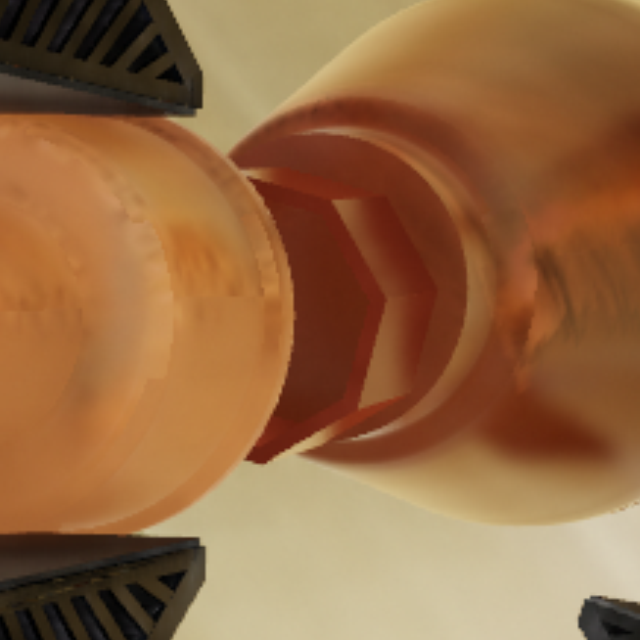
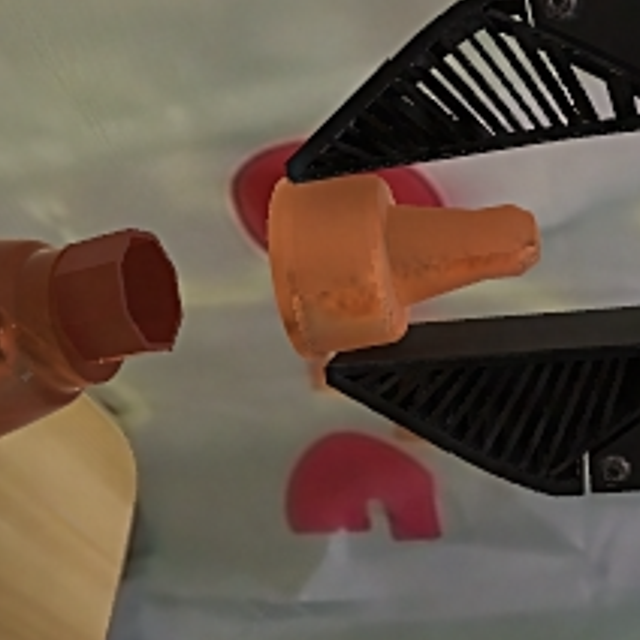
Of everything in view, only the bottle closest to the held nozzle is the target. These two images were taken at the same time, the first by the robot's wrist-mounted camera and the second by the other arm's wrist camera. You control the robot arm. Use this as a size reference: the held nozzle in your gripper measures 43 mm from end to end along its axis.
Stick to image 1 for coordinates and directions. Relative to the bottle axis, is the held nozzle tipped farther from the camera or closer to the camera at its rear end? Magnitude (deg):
0.9° farther
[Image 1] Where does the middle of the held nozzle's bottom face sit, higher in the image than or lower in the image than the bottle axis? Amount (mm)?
1.9 mm higher
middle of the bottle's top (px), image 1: x=242, y=317
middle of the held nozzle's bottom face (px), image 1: x=88, y=320
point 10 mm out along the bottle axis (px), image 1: x=195, y=326
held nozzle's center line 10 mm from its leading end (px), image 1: x=21, y=321
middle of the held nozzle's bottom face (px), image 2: x=297, y=270
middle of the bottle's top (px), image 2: x=151, y=290
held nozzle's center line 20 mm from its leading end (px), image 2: x=409, y=255
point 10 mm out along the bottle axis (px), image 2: x=198, y=280
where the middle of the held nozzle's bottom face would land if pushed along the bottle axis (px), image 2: x=154, y=299
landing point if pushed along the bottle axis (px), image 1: x=240, y=294
